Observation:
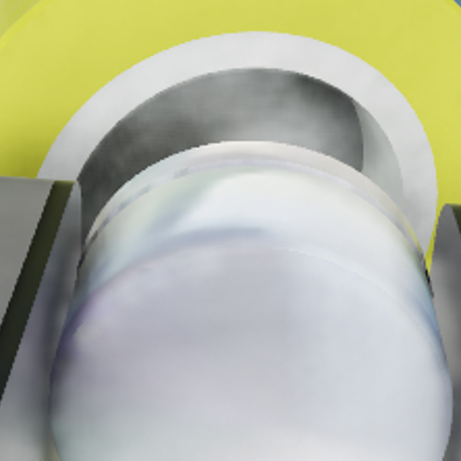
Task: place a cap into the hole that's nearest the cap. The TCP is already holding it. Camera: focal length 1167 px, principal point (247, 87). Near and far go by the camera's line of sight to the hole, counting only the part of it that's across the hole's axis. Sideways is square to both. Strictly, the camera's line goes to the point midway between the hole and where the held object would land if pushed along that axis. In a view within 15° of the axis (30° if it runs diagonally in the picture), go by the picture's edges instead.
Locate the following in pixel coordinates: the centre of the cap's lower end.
(253, 287)

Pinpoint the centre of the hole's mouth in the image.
(239, 226)

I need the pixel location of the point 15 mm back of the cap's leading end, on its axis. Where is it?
(250, 390)

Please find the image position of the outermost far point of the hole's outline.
(301, 352)

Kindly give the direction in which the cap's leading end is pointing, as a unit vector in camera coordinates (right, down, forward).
[0.02, -0.36, 0.93]

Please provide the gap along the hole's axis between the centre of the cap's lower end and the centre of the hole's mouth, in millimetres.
5.8 mm

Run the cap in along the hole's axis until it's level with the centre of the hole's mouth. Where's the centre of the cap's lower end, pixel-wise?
(237, 255)

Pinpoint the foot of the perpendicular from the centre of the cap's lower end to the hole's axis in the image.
(255, 258)

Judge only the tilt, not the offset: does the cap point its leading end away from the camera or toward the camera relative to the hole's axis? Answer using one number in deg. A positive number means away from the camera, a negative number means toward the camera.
6.9

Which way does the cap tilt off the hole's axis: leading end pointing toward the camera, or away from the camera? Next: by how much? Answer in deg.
Away, 6.9 deg

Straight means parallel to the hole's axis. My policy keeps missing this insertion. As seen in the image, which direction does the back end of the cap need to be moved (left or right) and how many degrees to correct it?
Right, 13.6 degrees

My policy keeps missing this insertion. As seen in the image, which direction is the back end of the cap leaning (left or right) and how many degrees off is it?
Left, 13.6 degrees

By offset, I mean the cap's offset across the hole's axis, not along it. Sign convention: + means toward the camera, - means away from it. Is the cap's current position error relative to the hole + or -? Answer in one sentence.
The error is -.

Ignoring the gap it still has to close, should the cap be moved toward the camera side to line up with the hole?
Yes
